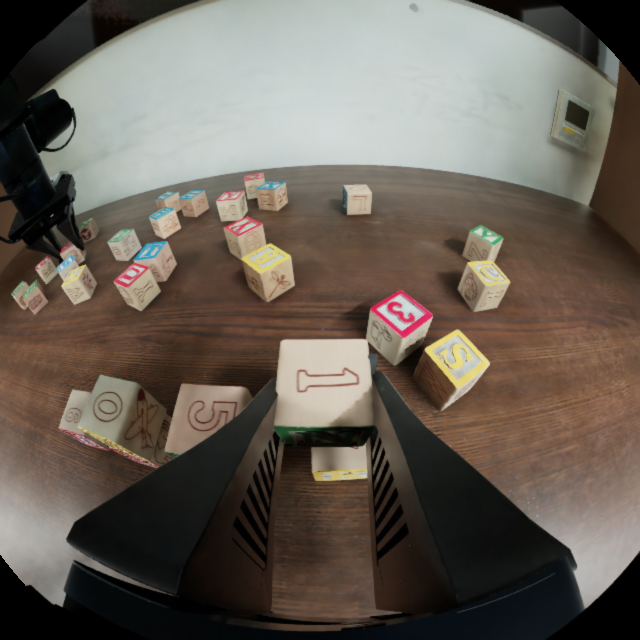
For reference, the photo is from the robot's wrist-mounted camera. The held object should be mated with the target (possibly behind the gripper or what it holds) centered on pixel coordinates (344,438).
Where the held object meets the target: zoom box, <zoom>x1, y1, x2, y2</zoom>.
<zoom>230, 330, 390, 490</zoom>
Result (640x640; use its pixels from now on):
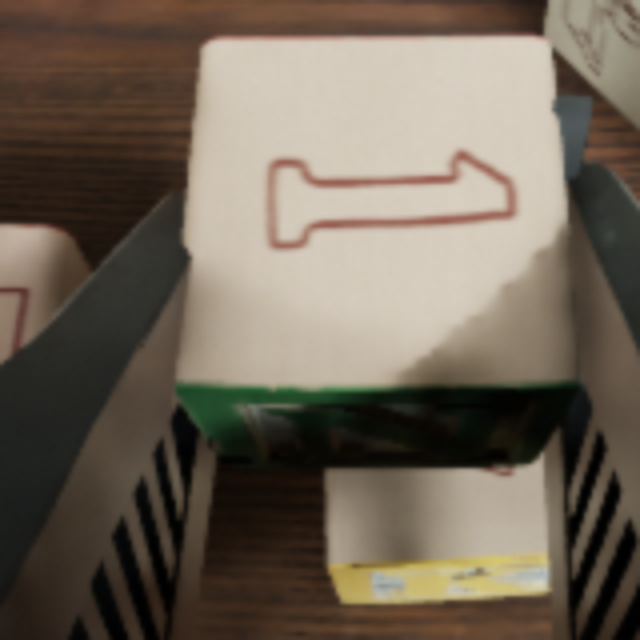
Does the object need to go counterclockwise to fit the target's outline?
Yes
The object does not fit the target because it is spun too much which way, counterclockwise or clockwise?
clockwise
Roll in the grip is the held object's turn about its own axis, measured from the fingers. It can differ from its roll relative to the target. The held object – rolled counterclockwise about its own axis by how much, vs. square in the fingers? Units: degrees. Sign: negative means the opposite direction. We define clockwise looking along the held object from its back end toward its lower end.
-0.7
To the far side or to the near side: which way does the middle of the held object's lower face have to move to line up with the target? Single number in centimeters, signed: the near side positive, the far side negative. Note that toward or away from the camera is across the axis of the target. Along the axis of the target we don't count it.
0.58
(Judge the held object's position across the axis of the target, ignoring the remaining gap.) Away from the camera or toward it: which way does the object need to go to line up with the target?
toward
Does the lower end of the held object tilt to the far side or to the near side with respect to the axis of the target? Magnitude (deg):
4.0° to the far side
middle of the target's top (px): (459, 435)
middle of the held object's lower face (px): (379, 324)
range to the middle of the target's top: 12.6 cm
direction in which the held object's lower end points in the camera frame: [0.03, 0.61, 0.79]
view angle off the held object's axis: 18.6°
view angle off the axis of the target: 16.9°
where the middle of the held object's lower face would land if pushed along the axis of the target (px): (383, 385)
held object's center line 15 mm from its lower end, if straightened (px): (375, 258)
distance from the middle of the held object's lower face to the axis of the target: 1.05 cm
